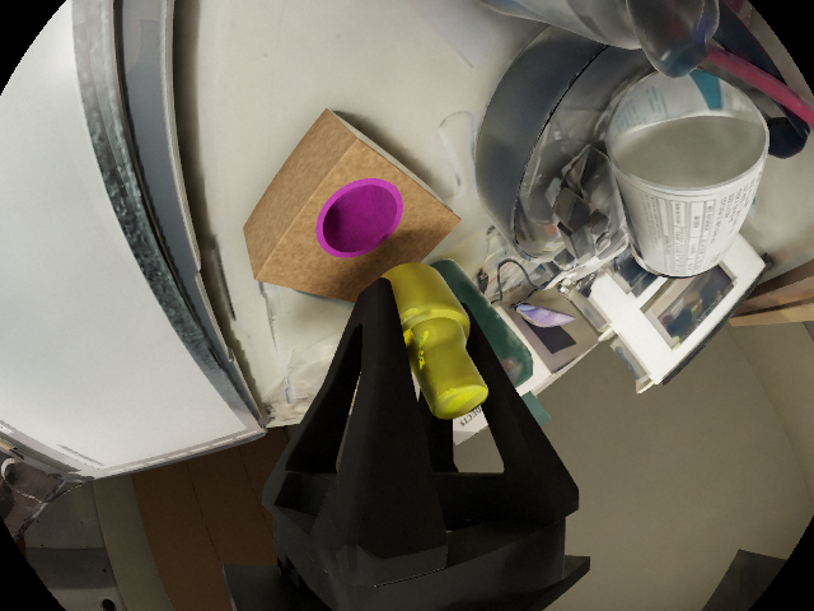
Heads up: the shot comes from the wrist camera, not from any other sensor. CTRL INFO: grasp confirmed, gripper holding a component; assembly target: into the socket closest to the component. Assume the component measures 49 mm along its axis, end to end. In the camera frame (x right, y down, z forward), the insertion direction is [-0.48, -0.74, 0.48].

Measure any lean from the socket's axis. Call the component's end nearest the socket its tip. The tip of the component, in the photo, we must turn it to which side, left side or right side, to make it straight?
left
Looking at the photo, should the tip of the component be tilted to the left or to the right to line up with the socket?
To the left.
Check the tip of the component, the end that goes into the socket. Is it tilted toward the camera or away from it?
Away from it
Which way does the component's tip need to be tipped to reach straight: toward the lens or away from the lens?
Toward the lens, by 20.5°.
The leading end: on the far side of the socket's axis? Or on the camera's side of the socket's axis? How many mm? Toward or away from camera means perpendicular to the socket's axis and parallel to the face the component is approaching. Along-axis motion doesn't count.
far side, 18.7 mm
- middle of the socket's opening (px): (360, 220)
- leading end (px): (406, 296)
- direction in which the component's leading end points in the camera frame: [-0.29, -0.59, 0.76]
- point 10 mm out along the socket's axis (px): (371, 237)
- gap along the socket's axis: 25.8 mm
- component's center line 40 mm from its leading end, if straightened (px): (467, 389)
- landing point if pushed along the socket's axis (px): (376, 250)
